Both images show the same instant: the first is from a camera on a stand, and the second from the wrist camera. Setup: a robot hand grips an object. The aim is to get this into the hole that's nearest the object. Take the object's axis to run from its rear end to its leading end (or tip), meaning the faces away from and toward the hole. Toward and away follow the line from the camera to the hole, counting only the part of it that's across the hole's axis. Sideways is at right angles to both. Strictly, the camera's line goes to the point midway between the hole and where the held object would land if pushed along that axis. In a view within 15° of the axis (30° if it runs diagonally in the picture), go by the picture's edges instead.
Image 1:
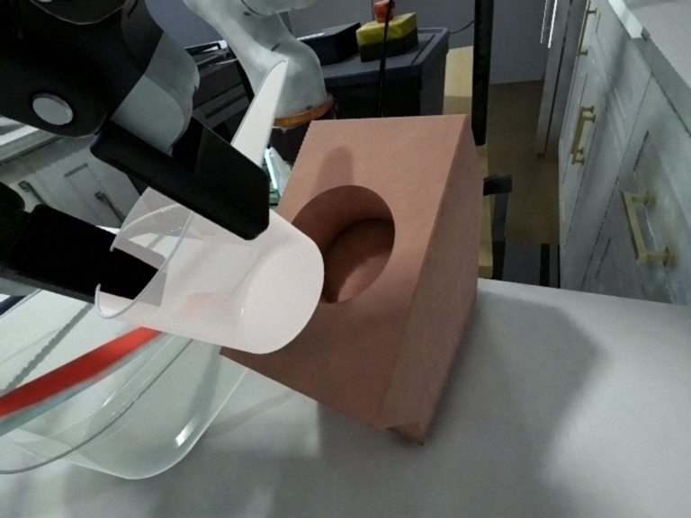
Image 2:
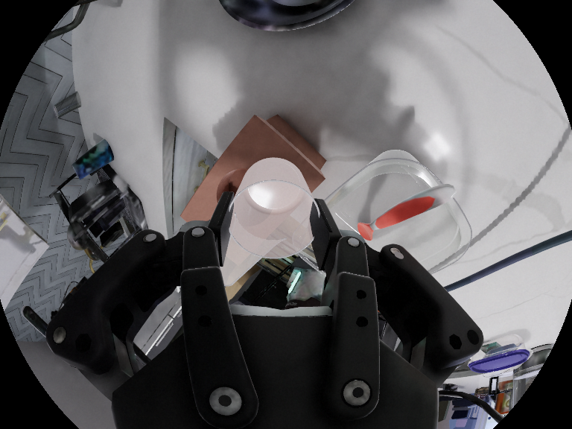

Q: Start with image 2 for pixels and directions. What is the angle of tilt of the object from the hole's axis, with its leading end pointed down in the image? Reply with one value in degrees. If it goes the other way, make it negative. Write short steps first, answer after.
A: Leading end at (273, 186)
30 mm back along its center line: (273, 207)
If it were straight, that would be at (266, 197)
The difference has a component of 9.4 px down in the image
At about 1.66 px/mm, that's 9.4 / 1.66 = 5.7 mm
Its rear end leans asin(5.7 / 30) = 11° that way, so its leading end points up in the image
Answer: -11
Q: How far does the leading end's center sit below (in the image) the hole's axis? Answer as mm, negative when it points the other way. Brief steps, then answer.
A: Leading end at (273, 186), hole at (244, 198)
Gap along the axis ≈ 6.3 mm
Pushed straight in, it lands at (274, 184)
Its miss has a component of 14.3 px up in the image
Scale that way ≈ 1.29 px/mm
Offset = 14.3 / 1.29 = 11.1 mm
Answer: -11.1
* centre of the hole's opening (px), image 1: (334, 241)
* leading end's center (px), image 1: (280, 293)
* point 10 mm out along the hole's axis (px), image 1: (320, 230)
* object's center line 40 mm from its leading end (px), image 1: (175, 243)
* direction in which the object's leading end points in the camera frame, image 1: [0.60, 0.41, 0.68]
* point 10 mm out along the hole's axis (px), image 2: (240, 202)
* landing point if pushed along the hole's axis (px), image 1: (290, 297)
